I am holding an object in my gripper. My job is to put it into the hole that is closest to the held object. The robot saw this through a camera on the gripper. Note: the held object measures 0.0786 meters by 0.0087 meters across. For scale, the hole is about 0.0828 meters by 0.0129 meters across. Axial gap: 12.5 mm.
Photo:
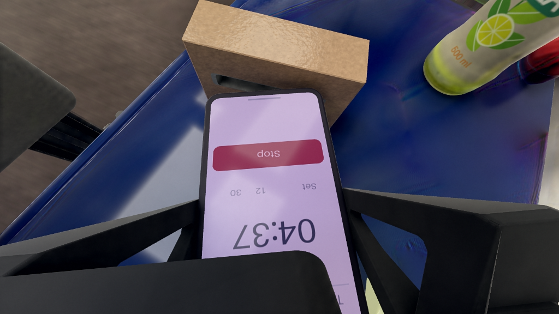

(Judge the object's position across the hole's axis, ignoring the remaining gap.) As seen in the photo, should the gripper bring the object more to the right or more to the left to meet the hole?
It should bring it more to the right.

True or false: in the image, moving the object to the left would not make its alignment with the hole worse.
False

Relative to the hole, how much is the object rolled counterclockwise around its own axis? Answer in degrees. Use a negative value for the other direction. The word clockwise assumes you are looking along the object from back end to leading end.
+6

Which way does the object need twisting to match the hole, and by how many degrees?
Clockwise, 6°

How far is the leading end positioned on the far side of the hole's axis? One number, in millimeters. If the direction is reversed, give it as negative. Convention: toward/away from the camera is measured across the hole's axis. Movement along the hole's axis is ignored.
-14.3

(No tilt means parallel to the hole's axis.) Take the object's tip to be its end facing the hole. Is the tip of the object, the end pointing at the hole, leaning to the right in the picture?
No

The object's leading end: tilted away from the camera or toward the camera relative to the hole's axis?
Away

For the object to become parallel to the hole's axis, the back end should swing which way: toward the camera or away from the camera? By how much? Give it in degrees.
9° away
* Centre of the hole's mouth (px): (268, 91)
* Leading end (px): (264, 93)
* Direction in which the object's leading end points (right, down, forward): [-0.09, -0.91, 0.40]
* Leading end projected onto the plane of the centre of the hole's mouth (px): (268, 78)
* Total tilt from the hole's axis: 17°
